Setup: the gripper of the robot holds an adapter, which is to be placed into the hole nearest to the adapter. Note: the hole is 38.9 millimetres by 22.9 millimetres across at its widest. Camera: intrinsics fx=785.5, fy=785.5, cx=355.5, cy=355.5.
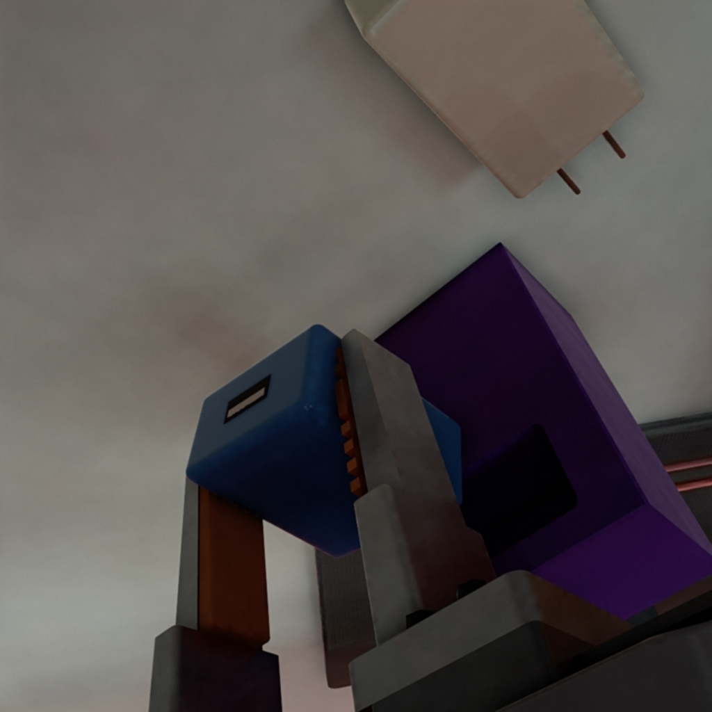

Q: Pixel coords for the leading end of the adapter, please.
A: (402, 496)
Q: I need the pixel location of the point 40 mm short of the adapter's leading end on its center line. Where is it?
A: (263, 409)
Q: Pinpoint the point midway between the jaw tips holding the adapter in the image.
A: (293, 418)
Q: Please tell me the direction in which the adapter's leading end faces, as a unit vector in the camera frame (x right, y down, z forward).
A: [0.71, 0.51, 0.49]
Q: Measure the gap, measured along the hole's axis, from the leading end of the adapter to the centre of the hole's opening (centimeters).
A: 1.24 cm
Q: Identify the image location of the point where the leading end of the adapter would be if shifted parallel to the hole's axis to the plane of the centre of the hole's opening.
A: (435, 515)
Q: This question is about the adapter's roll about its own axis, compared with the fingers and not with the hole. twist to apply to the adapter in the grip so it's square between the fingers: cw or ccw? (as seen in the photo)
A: ccw
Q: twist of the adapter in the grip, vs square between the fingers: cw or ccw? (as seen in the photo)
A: cw
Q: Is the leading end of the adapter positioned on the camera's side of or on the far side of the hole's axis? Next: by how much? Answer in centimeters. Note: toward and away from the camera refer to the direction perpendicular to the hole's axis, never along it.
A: far side, 1.12 cm
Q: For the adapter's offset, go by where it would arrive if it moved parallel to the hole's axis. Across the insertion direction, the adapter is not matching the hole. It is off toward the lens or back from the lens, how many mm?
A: Back from the lens, 11.2 mm.
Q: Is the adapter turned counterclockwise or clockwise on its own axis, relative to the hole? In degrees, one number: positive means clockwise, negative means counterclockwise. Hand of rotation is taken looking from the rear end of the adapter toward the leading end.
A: 14.3
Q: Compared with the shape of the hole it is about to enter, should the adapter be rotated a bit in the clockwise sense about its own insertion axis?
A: No
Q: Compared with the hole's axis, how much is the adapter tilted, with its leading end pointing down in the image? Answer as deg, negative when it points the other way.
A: 1.3
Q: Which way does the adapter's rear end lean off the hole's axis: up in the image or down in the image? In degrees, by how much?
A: up, 1.3°
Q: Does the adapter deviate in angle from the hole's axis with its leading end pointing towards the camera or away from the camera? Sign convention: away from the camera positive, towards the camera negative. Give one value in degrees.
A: -8.3
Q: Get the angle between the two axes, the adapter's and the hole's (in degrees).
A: 8.4°
